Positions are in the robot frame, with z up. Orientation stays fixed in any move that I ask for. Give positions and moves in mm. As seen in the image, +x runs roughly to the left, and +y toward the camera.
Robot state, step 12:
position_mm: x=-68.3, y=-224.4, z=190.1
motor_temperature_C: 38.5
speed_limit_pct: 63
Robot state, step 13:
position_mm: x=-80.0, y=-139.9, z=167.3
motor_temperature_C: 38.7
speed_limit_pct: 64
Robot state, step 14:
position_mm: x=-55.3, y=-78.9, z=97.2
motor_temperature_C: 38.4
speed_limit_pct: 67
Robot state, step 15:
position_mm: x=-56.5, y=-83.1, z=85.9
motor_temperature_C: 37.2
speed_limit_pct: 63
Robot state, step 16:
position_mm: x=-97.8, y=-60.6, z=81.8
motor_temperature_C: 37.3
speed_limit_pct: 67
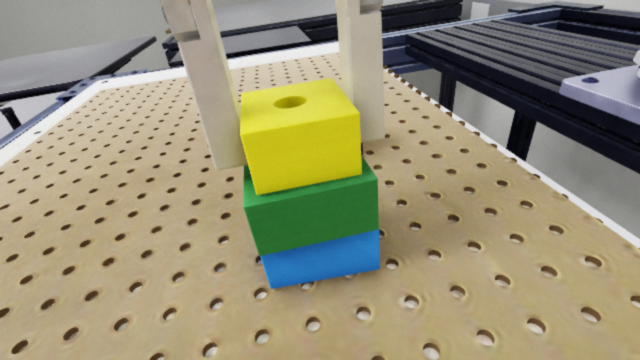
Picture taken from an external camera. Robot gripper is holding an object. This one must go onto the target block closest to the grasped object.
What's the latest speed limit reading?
67%
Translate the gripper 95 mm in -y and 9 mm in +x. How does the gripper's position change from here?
x=9.0, y=-95.0, z=0.0
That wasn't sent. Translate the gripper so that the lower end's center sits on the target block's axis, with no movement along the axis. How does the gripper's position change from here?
x=0.4, y=0.0, z=0.0
